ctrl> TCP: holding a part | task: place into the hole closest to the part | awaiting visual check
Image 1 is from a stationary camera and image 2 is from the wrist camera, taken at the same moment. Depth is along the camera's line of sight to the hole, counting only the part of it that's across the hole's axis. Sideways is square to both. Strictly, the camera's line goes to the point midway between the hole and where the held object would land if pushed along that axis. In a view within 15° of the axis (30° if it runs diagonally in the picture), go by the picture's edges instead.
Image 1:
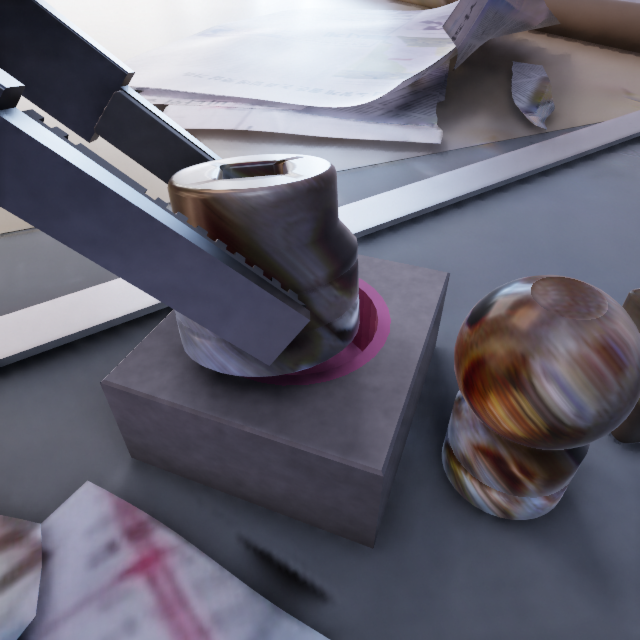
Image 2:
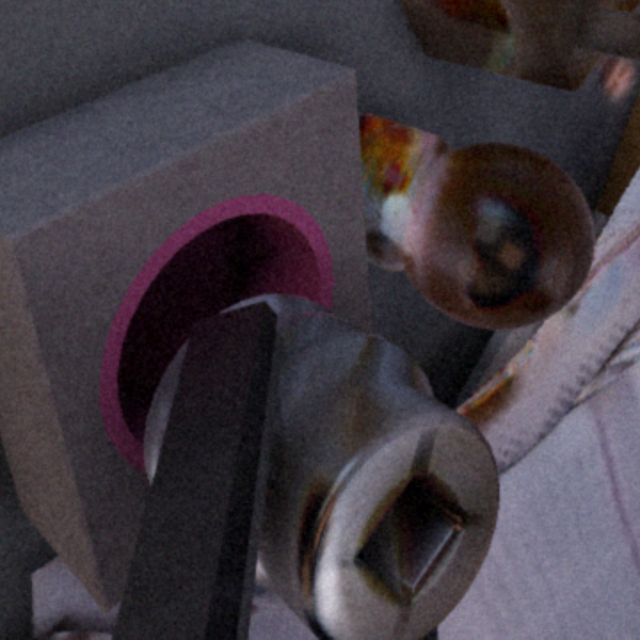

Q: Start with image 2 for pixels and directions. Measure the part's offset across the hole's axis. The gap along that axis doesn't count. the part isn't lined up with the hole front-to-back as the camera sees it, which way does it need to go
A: forward, toward the camera
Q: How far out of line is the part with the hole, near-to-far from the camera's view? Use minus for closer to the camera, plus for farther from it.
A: +10.0 mm
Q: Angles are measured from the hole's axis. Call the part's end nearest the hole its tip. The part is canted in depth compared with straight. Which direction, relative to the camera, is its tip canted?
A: Away from the camera
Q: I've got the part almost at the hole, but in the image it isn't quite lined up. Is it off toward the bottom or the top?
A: bottom
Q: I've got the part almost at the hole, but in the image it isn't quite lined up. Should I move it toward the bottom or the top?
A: top
